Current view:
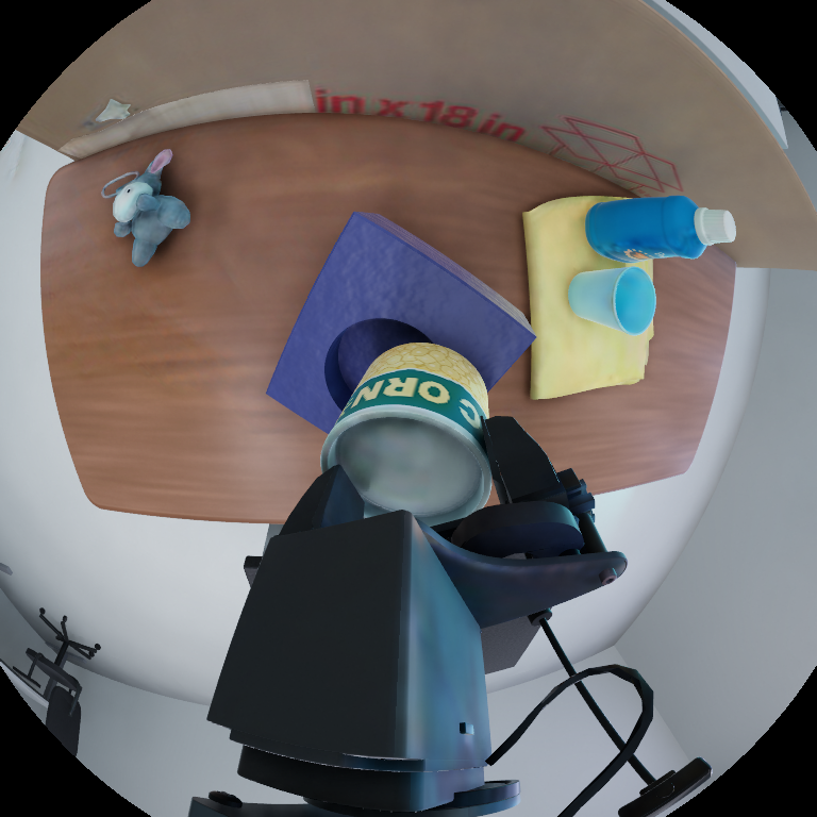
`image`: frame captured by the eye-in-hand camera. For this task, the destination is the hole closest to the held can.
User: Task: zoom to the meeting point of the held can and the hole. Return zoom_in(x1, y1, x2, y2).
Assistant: zoom_in(230, 210, 600, 580)
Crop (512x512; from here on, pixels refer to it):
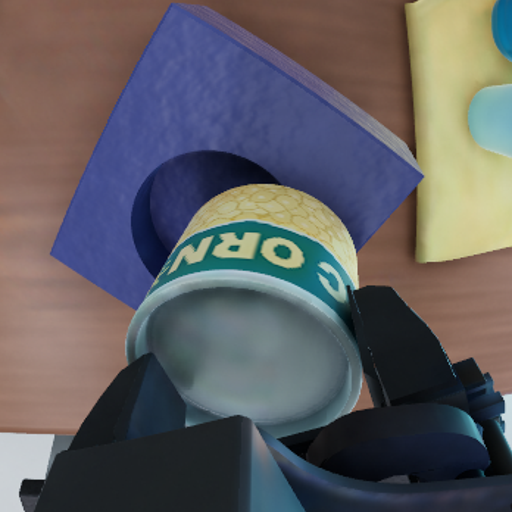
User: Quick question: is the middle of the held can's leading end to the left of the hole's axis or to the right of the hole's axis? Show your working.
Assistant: Leading end at (267, 265), hole at (213, 236)
Gap along the axis ≈ 5.8 mm
Pushed straight in, it lands at (269, 258)
Its miss has a component of 60.6 px to the right
Scale that way ≈ 2.66 px/mm
Offset = 60.6 / 2.66 = 22.8 mm
=> right
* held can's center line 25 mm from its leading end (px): (258, 306)
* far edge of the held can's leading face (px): (240, 327)
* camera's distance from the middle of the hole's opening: 17.3 cm
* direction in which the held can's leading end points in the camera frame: [0.16, -0.54, 0.83]
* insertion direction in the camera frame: [0.17, -0.51, 0.84]
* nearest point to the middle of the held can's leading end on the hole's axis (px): (209, 243)
